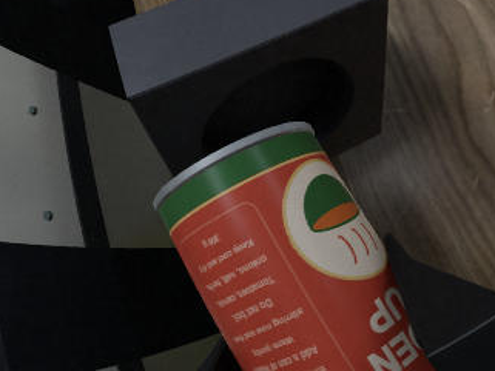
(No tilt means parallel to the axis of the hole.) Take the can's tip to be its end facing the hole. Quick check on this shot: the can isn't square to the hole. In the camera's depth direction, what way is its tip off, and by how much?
Toward the camera, 18°

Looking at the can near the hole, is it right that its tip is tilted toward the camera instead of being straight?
Yes

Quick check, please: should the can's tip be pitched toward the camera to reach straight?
No

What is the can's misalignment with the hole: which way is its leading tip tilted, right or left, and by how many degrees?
Left, 2 degrees

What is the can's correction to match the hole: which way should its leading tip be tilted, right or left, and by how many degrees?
Right, 2 degrees

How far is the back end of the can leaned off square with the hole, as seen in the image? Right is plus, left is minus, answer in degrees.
2°

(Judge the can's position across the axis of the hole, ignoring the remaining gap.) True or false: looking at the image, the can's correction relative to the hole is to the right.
True

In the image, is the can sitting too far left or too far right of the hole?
Left
